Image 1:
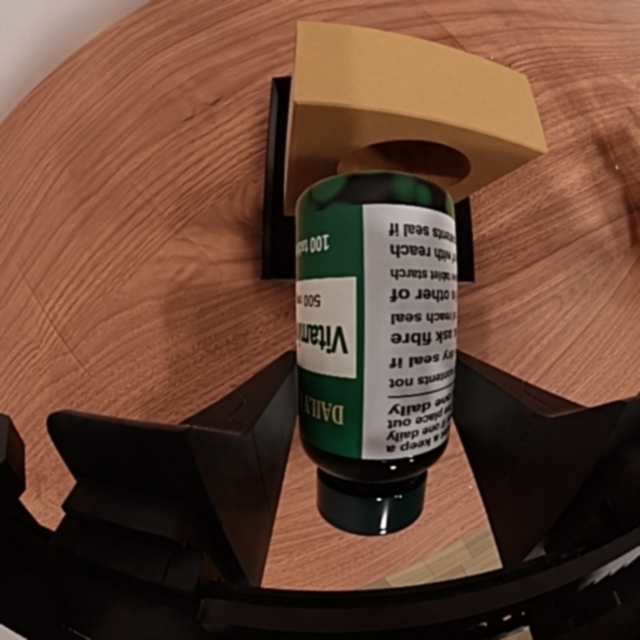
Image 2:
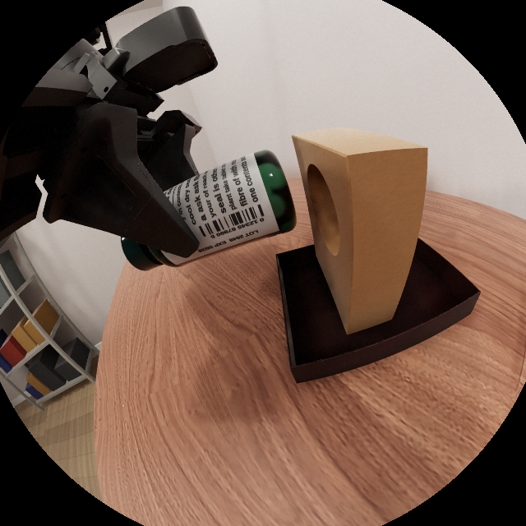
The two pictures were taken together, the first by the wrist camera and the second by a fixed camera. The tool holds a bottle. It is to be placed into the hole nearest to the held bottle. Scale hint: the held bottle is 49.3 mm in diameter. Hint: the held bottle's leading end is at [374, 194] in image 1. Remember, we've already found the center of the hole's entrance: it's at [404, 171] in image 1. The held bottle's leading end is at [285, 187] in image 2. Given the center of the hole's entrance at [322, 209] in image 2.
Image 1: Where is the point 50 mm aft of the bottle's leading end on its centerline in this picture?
[376, 352]

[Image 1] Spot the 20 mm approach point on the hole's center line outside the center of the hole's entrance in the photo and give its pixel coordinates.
[407, 222]

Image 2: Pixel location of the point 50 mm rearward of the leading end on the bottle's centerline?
[206, 215]

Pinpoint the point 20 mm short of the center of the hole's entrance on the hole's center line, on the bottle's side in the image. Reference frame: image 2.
[286, 219]

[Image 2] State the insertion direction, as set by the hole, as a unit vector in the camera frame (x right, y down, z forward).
[0.96, -0.26, -0.13]

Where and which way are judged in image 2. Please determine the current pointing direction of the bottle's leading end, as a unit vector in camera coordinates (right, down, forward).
[0.95, -0.28, -0.15]

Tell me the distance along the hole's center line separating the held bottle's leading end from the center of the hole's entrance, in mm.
14.7 mm

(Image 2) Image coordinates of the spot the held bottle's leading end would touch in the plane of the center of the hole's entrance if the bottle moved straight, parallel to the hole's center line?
[310, 181]

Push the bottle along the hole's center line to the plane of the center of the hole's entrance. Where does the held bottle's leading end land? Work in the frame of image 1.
[372, 153]

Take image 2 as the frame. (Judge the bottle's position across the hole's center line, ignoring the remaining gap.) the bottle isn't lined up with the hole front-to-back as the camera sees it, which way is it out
back, away from the camera

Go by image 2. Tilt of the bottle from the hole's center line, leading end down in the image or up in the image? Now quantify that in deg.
up, 1.7 degrees

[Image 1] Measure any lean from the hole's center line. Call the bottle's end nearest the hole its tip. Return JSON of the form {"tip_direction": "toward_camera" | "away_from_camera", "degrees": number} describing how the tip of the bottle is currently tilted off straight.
{"tip_direction": "toward_camera", "degrees": 1.7}

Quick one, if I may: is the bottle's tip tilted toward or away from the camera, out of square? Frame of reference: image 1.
Toward

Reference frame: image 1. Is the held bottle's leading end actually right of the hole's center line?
no

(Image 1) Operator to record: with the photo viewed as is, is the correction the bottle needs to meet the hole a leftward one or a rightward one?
Rightward
